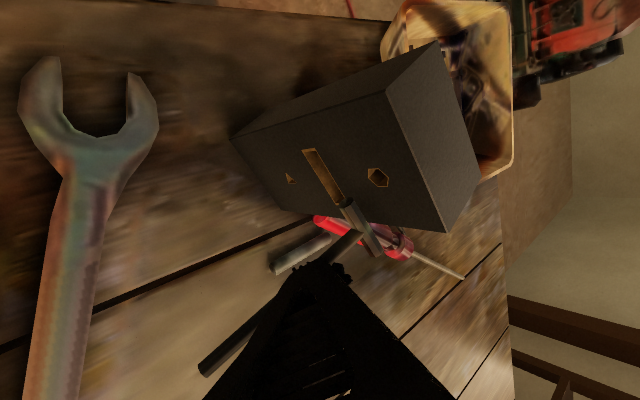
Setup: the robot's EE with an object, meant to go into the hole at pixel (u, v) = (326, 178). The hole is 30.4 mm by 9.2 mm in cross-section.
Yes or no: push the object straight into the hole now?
No. Swing the object's back end 8 degrees right and 14 degrees toward the camera, pivoting on its leading end. Shift the object 25.9 mm left and 11.0 mm away from the camera. Then slide it straight in.

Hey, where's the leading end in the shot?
[367, 223]

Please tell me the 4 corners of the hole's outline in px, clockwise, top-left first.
[303, 152], [315, 150], [348, 204], [335, 203]

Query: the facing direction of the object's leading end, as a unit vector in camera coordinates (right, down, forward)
[0.75, -0.63, 0.20]

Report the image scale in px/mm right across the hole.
2.2

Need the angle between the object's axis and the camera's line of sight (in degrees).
74 degrees

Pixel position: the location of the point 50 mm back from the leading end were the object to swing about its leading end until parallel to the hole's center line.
[286, 328]

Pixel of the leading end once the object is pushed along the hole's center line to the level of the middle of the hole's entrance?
[379, 207]
